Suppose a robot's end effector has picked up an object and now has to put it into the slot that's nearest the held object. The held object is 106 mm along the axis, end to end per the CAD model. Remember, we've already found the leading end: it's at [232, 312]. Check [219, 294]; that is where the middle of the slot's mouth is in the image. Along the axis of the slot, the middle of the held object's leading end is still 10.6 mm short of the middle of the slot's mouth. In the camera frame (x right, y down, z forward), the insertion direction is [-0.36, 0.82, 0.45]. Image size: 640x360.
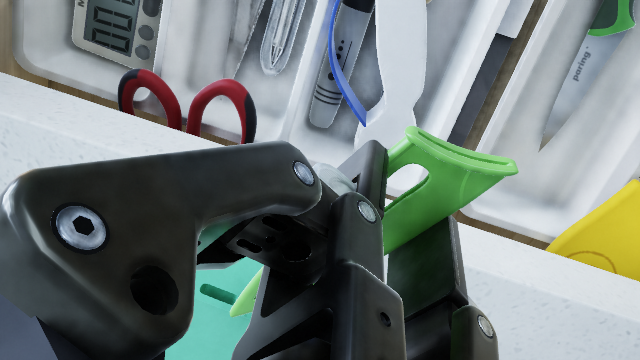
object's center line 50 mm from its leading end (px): [340, 243]
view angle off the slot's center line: 48°
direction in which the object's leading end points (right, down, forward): [-0.74, 0.53, 0.40]
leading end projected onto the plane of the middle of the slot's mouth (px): [224, 333]
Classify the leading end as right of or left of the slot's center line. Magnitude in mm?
right, 7.0 mm
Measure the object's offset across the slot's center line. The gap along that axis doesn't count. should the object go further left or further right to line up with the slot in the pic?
further left
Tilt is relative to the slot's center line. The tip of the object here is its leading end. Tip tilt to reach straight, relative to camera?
3° toward the camera.
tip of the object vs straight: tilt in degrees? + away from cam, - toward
+3°
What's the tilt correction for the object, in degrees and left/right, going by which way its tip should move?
27° right
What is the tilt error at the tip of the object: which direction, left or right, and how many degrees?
Left, 27°
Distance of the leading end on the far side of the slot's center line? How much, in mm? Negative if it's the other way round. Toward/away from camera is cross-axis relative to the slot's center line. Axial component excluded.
-18.0
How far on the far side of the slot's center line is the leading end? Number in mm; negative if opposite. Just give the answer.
-18.0
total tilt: 28°
